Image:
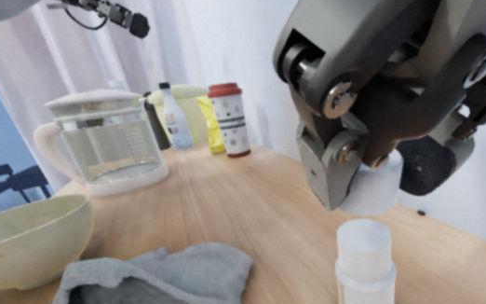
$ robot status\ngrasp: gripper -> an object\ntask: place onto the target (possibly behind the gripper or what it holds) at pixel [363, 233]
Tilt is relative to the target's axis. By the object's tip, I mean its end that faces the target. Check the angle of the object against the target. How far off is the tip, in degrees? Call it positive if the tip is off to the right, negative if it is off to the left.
-5°
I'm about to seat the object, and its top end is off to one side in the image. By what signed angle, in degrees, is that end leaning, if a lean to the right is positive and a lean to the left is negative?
5°
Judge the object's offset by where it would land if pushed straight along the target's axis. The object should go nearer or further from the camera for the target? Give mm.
Further, 4 mm.
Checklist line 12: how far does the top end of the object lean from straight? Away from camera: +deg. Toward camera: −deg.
-8°
